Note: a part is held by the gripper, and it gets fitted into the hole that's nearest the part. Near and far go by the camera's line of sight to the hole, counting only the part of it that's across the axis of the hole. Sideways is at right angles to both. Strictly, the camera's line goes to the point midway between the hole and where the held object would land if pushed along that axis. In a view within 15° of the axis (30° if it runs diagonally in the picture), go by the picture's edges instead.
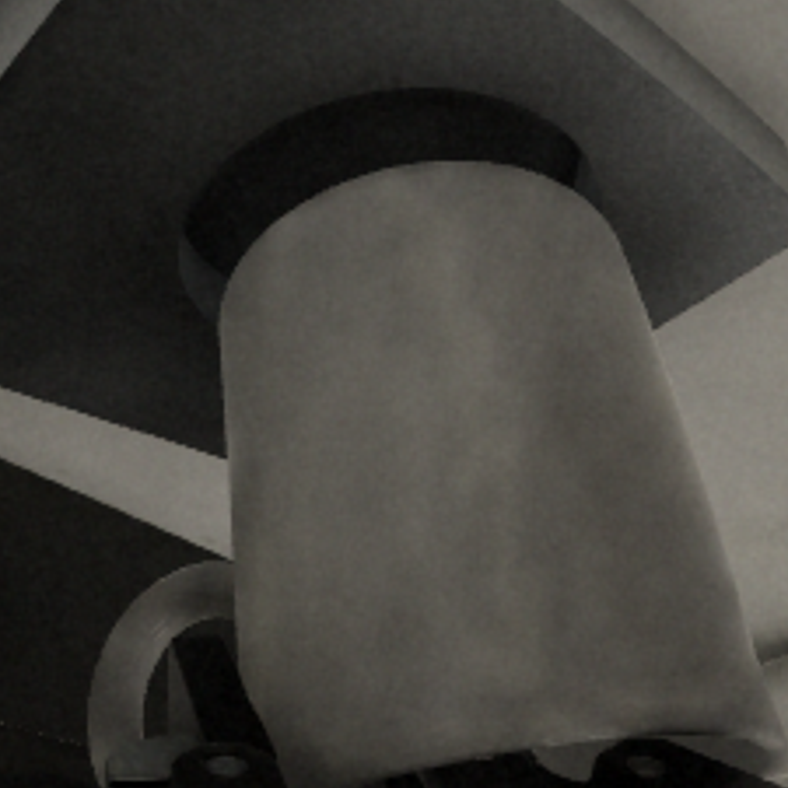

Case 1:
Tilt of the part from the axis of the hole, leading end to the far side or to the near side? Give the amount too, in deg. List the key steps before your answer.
If it were straight, the part would be seen about 53° from end-on
It's seen about 54° from end-on
Its rear end leans 54 - 53 = 1° to the far side, so its leading end points to the near side
Answer: Near side, 1°

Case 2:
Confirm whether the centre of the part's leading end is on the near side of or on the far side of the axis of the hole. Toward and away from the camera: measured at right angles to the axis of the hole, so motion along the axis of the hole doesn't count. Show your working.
Leading end at (419, 286), hole at (393, 246)
Gap along the axis ≈ 6.9 mm
Pushed straight in, it lands at (411, 252)
Its miss has a component of 9.3 px to the far side
Scale that way ≈ 3.99 px/mm
Offset = 9.3 / 3.99 = 2.3 mm
Answer: Far side

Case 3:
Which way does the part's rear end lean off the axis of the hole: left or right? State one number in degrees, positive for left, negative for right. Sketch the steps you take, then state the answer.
Leading end at (419, 286)
50 mm back along its center line: (480, 584)
If it were straight, that would be at (476, 583)
The difference has a component of 3.8 px right
At about 7.33 px/mm, that's 3.8 / 7.33 = 0.5 mm
Its rear end leans asin(0.5 / 50) = 1° that way, so its leading end points left
Answer: -1

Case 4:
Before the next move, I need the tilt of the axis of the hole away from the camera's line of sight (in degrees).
51°

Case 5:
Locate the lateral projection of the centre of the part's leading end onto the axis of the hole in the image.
(400, 281)
